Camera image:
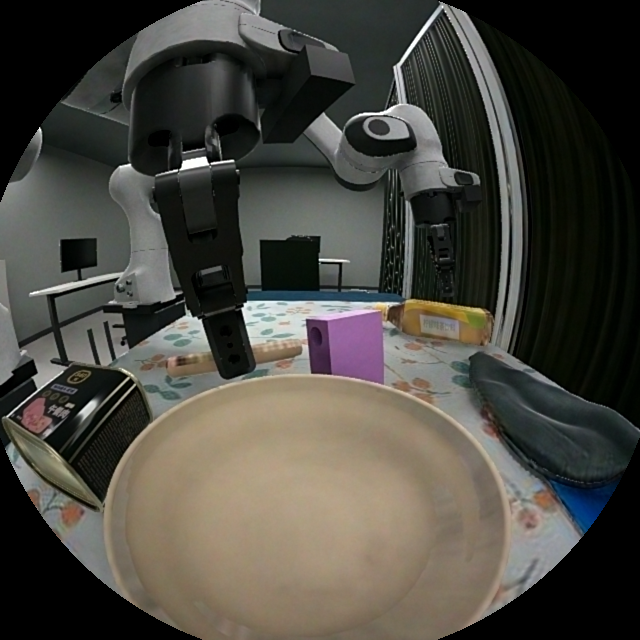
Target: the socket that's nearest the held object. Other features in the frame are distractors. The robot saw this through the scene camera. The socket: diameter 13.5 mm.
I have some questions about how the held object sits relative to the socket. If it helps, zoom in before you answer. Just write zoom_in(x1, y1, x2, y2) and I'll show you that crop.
zoom_in(220, 290, 340, 410)
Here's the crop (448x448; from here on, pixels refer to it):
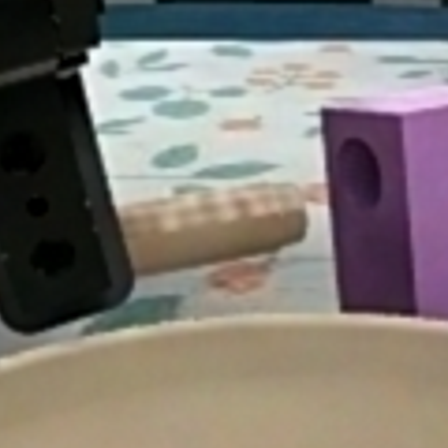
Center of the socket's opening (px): [358, 175]
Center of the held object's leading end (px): [298, 211]
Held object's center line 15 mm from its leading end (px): [217, 226]
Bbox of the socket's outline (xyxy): [336, 137, 381, 212]
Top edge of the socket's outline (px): [349, 137]
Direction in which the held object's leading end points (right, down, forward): [0.90, -0.13, 0.43]
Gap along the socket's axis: 9.0 mm
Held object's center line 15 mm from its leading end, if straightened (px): [222, 229]
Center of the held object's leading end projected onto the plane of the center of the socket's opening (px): [341, 201]
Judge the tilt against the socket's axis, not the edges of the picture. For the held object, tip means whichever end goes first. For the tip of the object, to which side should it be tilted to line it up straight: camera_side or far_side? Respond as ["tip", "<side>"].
["tip", "far_side"]
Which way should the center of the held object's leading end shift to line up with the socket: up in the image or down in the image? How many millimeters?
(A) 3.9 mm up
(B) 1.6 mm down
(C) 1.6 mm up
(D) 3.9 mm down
A
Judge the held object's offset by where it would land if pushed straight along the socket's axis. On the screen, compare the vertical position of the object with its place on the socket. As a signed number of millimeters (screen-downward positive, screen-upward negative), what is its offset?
+3.9 mm
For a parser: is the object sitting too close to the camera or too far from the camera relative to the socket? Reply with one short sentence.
It is too far from the camera.
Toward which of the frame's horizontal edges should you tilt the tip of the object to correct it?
Toward the top edge
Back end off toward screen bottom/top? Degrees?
Toward screen top, 2°
